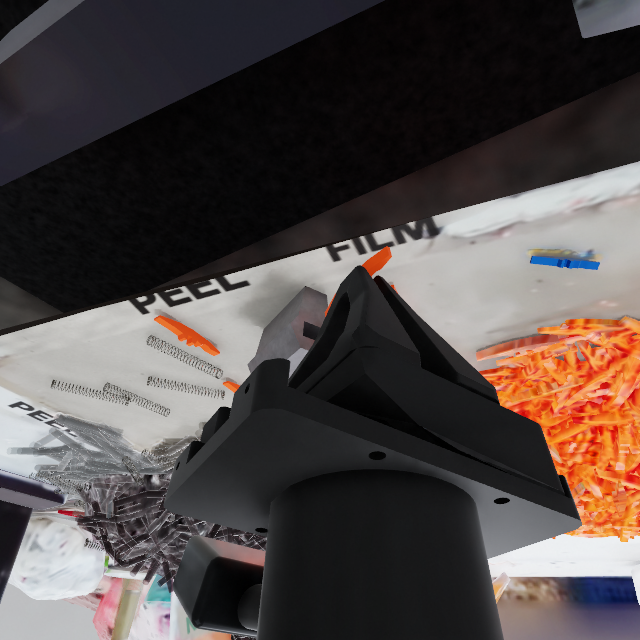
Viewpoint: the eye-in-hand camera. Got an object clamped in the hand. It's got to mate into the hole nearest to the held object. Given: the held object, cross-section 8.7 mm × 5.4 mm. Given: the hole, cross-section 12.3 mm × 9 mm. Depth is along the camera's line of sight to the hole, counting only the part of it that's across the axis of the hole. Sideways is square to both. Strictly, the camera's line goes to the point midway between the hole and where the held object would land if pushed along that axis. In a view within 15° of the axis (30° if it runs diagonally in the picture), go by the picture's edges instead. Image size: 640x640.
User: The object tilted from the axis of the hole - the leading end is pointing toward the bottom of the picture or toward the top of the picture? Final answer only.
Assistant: Down
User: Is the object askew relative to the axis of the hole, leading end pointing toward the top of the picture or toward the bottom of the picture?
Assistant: Down
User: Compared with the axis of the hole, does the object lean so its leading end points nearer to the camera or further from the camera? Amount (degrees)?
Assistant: 5° nearer
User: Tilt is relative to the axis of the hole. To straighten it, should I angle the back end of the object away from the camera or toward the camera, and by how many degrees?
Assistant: Toward the camera, 5 degrees
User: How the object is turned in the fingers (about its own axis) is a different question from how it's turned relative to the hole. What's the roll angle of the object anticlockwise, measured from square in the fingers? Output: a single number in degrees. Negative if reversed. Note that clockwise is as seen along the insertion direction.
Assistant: 10
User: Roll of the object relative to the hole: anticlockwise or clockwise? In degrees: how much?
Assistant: 5° anticlockwise
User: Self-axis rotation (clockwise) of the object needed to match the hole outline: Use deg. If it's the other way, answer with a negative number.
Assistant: 5
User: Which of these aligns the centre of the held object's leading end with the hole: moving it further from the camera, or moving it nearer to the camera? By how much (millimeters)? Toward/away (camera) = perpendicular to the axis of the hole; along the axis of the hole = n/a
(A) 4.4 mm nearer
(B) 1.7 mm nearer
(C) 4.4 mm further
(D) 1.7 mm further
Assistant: C
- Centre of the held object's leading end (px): (326, 317)
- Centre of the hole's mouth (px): (313, 332)
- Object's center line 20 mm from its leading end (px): (350, 292)
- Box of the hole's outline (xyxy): [302, 321, 324, 343]
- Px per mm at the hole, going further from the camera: 1.4
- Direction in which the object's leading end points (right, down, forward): [-0.54, 0.55, 0.64]
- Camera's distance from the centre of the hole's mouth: 23.1 cm
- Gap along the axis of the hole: 17.8 mm
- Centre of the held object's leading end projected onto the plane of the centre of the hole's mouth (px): (307, 334)
